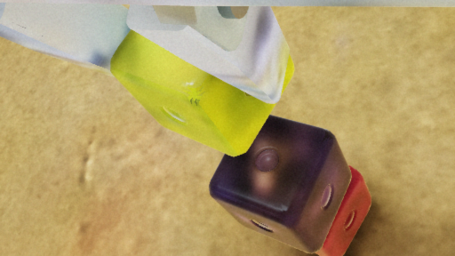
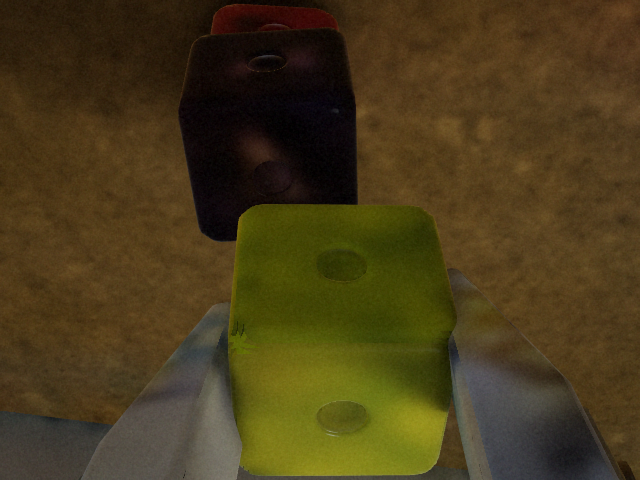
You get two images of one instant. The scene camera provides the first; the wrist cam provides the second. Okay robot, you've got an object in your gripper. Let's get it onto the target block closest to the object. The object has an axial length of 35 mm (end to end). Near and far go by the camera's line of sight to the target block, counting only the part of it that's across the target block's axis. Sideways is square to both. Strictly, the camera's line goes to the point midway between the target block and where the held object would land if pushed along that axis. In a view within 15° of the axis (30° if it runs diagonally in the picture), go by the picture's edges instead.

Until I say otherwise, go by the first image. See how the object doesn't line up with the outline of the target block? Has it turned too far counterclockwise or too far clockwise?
clockwise

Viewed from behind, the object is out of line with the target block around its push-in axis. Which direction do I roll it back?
Counterclockwise

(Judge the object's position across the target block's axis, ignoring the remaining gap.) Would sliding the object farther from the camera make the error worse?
Yes

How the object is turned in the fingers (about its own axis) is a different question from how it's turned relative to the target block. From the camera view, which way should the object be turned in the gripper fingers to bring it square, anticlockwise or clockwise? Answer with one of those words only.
anticlockwise
